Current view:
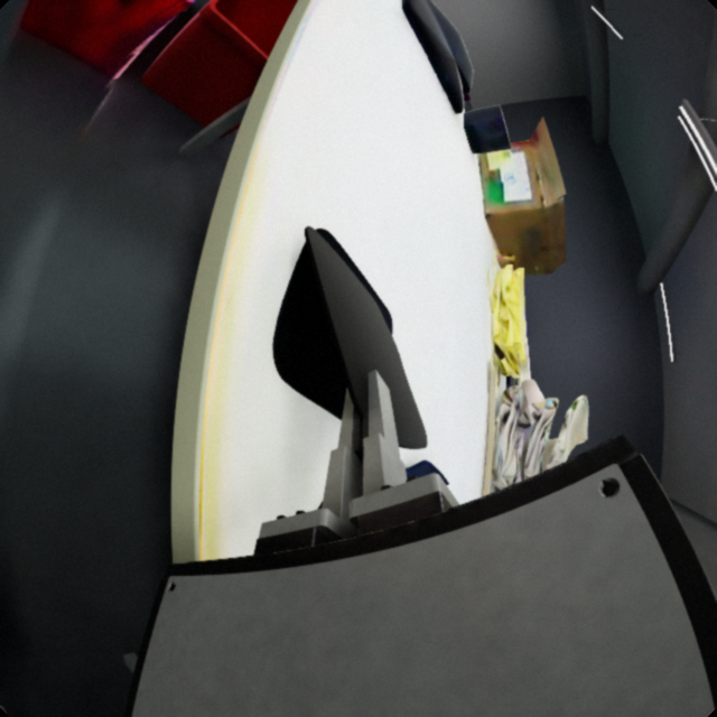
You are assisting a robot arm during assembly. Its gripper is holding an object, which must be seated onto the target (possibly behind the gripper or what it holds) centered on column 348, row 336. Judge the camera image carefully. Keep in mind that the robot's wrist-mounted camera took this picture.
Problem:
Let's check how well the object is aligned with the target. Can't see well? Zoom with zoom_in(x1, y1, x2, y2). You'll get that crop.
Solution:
zoom_in(90, 110, 490, 510)
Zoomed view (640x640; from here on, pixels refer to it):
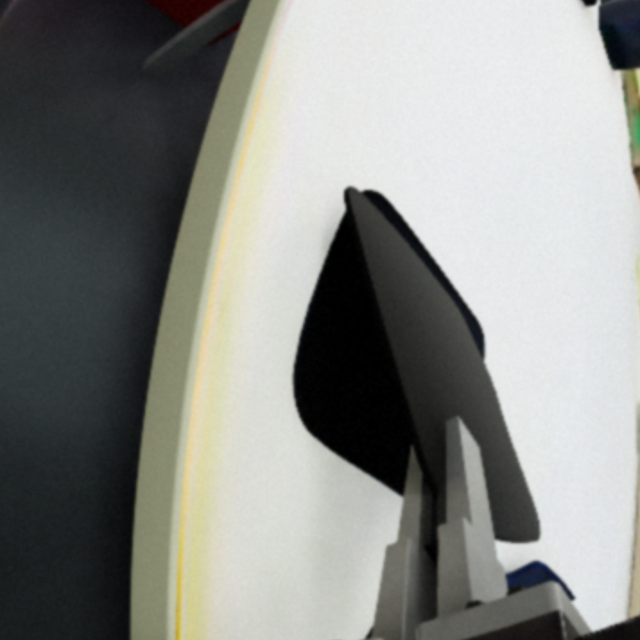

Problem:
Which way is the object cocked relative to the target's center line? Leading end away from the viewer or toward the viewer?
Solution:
Toward

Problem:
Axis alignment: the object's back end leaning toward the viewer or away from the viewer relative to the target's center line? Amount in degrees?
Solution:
Away, 13°

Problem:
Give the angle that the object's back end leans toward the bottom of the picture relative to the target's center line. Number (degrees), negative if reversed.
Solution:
-22

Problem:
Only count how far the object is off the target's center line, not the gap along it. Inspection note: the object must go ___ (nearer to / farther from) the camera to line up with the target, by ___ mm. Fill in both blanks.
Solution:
Farther from, 26.2 mm
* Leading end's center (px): (451, 376)
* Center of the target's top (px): (413, 363)
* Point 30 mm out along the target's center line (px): (473, 359)
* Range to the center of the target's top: 24.9 cm
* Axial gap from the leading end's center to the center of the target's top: 33.0 mm
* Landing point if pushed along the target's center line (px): (380, 380)
